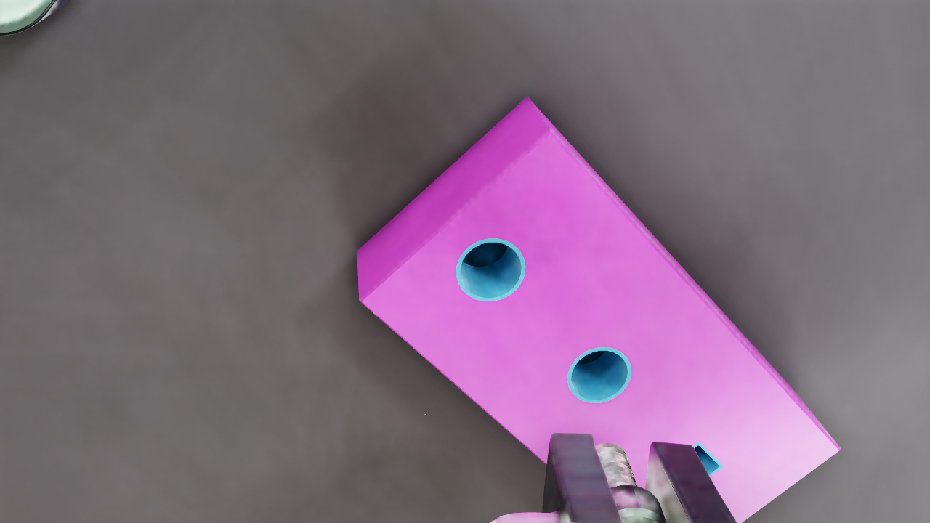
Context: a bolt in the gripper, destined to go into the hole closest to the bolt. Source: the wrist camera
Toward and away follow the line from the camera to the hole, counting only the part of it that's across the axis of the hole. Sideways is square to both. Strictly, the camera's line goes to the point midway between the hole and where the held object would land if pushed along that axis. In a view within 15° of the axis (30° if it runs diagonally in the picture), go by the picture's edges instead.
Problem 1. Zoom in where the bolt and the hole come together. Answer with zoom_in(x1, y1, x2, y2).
zoom_in(450, 253, 720, 523)
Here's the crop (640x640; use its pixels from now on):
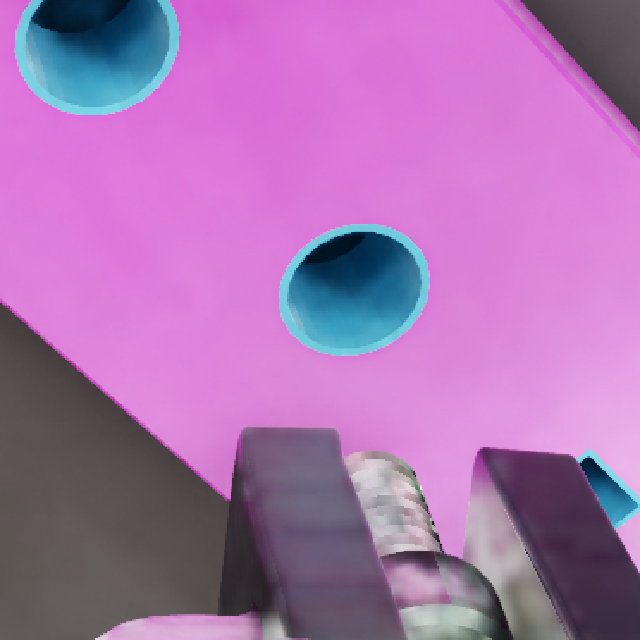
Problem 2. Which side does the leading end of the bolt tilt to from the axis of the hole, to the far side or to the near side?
far side
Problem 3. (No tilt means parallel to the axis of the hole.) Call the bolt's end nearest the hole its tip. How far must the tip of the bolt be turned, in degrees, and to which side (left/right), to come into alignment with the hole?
3 degrees, left
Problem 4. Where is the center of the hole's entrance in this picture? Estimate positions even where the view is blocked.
(354, 290)
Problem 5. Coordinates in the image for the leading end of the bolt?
(368, 495)
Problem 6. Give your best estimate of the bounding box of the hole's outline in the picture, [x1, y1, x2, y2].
[287, 231, 421, 348]
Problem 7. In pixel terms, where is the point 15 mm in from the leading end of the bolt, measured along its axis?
(406, 616)
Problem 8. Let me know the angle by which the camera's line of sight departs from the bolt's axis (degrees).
34°
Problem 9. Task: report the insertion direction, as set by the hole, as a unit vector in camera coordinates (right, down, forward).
[-0.12, -0.42, 0.90]
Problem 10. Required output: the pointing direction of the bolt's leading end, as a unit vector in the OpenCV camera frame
[-0.04, -0.36, 0.93]
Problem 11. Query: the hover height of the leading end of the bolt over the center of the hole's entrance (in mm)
25 mm
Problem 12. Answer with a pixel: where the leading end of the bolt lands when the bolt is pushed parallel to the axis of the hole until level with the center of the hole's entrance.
(292, 314)
